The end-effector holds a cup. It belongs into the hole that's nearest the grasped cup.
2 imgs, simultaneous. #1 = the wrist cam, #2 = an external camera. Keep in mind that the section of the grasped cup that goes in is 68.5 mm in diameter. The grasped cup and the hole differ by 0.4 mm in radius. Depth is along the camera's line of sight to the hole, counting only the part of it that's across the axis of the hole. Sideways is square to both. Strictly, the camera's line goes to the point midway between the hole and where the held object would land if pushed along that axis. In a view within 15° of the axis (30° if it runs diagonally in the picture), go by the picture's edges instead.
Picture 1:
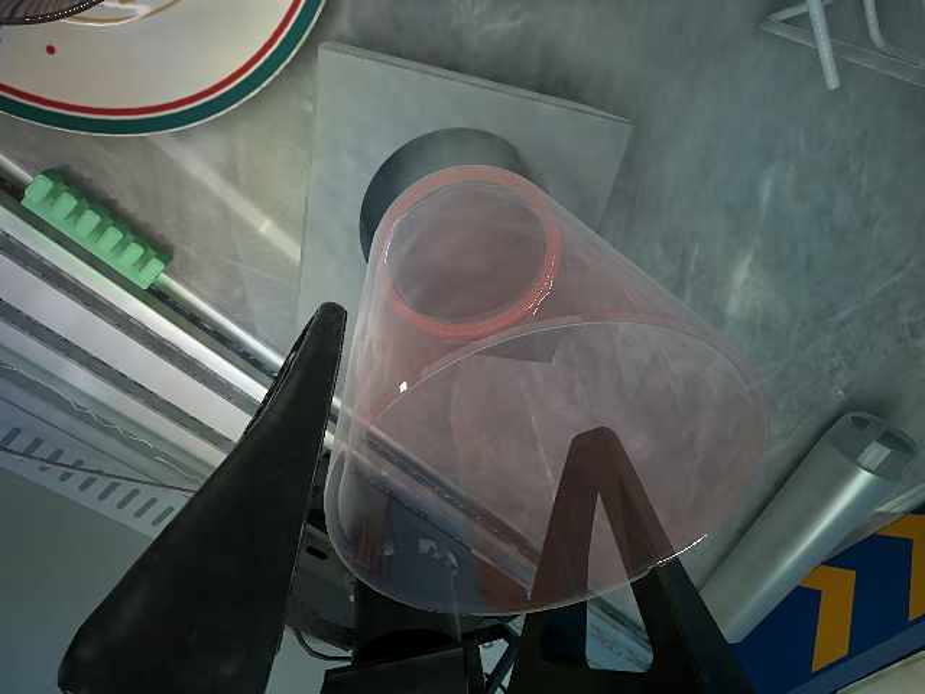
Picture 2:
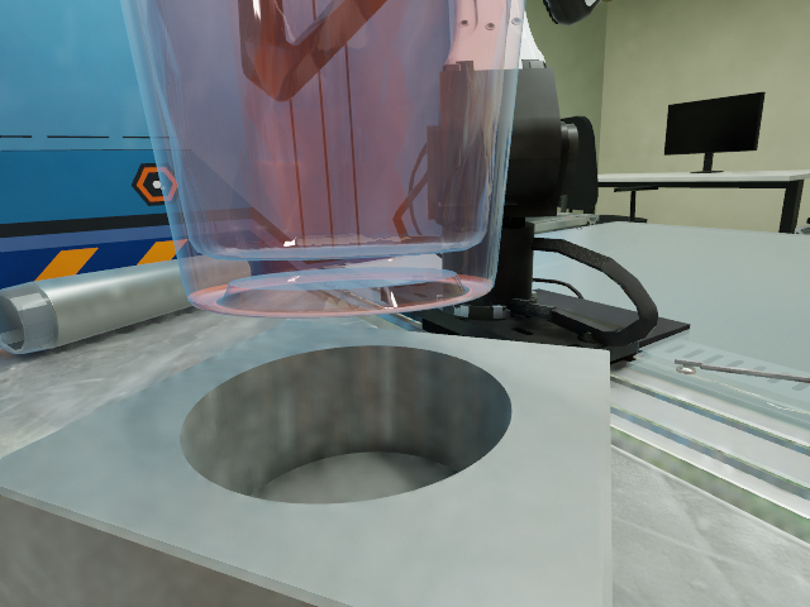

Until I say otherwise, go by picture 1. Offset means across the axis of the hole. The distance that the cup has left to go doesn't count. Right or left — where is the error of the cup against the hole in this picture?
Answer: Left
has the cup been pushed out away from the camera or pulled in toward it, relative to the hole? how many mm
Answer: pushed out away from the camera, 0.8 mm
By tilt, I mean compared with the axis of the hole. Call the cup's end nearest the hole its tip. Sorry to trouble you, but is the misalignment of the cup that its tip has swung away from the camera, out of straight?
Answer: No
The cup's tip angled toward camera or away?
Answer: toward
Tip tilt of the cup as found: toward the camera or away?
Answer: As found, the tip is tilted 6° toward the camera.
